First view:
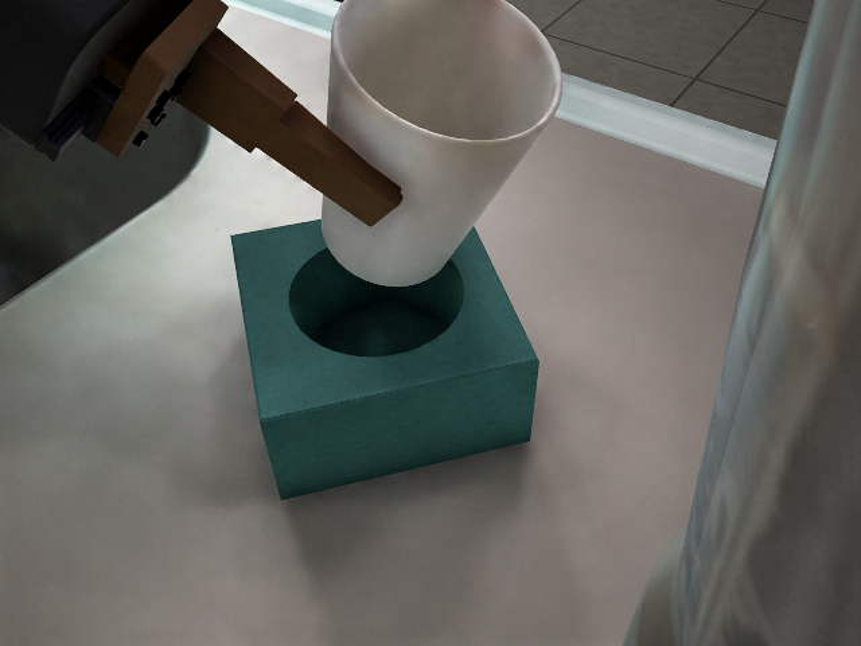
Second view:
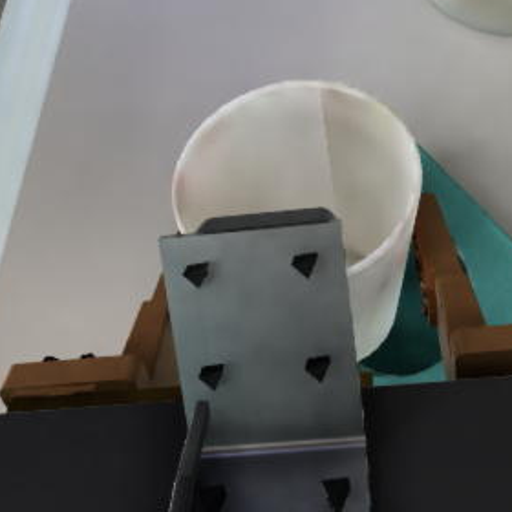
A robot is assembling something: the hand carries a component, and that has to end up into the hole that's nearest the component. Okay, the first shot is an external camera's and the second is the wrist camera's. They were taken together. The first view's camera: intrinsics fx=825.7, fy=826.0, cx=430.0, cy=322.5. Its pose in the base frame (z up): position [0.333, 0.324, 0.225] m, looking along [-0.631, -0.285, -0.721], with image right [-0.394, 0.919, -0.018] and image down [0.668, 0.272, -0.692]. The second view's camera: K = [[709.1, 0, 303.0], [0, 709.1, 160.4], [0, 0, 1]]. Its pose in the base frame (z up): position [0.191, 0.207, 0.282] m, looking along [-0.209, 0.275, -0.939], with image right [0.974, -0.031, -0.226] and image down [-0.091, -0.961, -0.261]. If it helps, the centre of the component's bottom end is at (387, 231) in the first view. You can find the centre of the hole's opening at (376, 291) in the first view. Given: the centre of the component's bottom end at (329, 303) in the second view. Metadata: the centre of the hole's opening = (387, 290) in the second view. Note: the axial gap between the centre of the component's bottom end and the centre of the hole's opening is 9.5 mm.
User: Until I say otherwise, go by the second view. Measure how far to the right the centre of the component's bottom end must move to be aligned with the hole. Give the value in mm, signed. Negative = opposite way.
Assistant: 18.0
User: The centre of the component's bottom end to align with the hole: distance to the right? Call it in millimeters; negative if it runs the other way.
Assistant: 18.0
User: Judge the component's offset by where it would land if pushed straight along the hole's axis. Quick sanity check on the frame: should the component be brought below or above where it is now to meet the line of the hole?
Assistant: Above
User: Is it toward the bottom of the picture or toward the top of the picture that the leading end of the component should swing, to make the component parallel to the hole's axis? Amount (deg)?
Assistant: up, 20°
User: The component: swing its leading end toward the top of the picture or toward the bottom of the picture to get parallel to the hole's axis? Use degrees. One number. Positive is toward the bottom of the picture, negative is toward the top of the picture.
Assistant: -20
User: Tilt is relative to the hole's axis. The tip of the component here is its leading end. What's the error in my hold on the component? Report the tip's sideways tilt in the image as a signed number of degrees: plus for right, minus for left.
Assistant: -4°
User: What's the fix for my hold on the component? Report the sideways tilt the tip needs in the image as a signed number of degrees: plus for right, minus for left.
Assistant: 4°
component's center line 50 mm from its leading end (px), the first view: (425, 125)
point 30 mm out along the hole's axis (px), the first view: (370, 218)
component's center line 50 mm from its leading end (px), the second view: (308, 226)
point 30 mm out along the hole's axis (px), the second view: (375, 280)
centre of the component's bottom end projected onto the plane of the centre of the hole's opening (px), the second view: (334, 305)
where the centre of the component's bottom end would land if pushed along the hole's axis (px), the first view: (388, 253)
